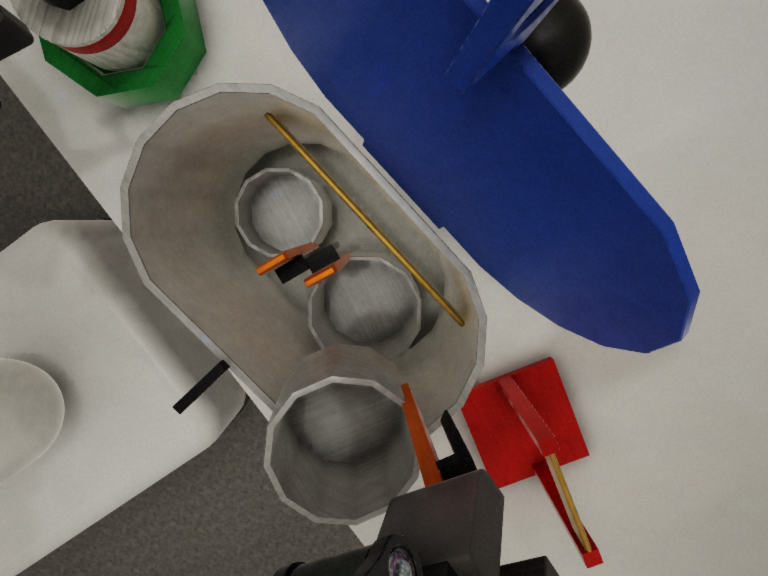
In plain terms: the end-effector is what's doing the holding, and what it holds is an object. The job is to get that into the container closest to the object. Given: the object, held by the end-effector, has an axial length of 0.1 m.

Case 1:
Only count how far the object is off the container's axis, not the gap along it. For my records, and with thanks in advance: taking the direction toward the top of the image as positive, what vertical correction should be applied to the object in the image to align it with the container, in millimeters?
+20.2 mm
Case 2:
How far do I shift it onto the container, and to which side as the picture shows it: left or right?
2.8 mm to the right
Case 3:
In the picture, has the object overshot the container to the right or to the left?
It has overshot to the left.
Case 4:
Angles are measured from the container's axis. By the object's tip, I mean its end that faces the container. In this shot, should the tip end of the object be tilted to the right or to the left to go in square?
It should be tilted to the right.
